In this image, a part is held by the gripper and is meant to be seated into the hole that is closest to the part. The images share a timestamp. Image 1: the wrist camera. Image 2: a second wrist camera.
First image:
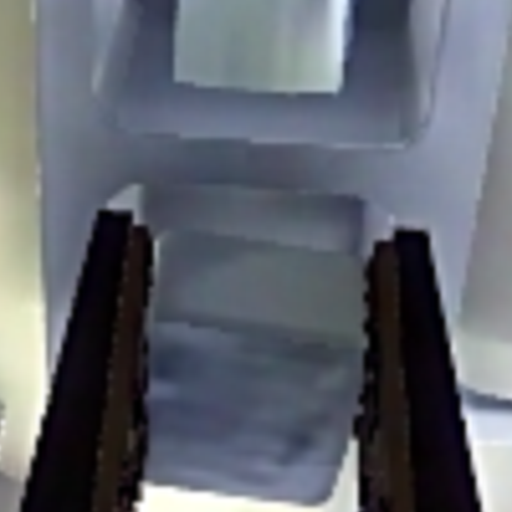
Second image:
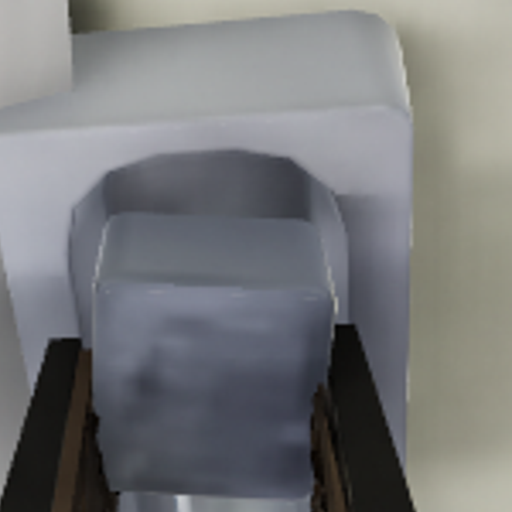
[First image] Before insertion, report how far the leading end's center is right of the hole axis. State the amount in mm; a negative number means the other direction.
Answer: 0.5
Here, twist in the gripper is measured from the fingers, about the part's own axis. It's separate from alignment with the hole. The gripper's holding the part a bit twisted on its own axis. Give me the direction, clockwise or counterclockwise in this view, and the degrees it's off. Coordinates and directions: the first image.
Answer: Clockwise, 7.3°
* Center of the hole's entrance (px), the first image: (246, 298)
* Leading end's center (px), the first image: (249, 321)
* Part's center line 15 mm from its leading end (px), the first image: (244, 409)
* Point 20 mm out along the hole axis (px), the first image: (240, 408)
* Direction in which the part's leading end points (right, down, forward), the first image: [-0.04, -0.56, 0.83]
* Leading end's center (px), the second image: (207, 314)
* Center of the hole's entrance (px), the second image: (210, 293)
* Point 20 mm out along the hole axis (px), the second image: (213, 393)
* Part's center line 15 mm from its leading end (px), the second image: (207, 387)
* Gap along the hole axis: 4.5 mm
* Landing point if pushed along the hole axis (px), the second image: (206, 294)
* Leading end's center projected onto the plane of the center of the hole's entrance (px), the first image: (250, 297)
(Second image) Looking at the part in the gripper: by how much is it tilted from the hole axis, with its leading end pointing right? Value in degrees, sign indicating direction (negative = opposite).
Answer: 0.3
